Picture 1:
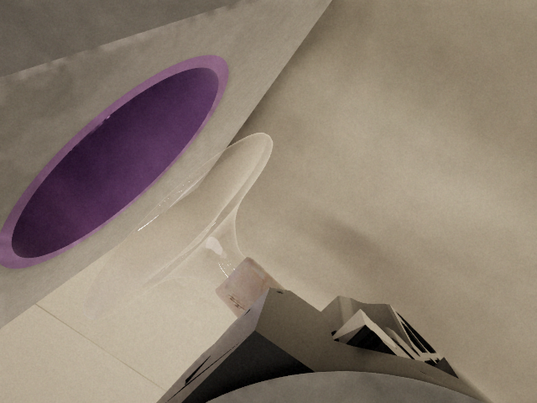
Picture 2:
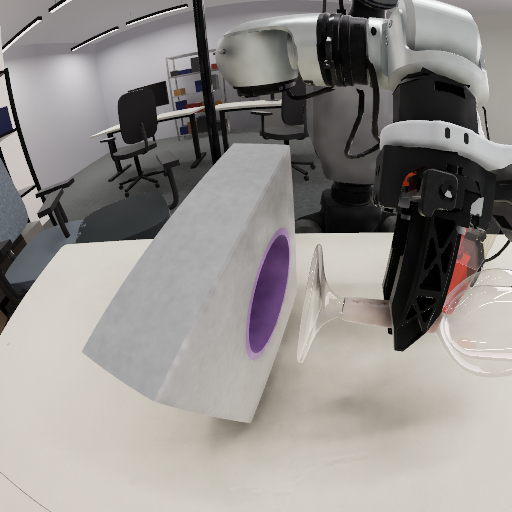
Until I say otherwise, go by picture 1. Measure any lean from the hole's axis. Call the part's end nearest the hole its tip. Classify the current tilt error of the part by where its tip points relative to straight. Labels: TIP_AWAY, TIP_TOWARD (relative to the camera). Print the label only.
TIP_AWAY

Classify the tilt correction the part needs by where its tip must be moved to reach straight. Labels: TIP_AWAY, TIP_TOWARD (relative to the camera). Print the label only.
TIP_TOWARD
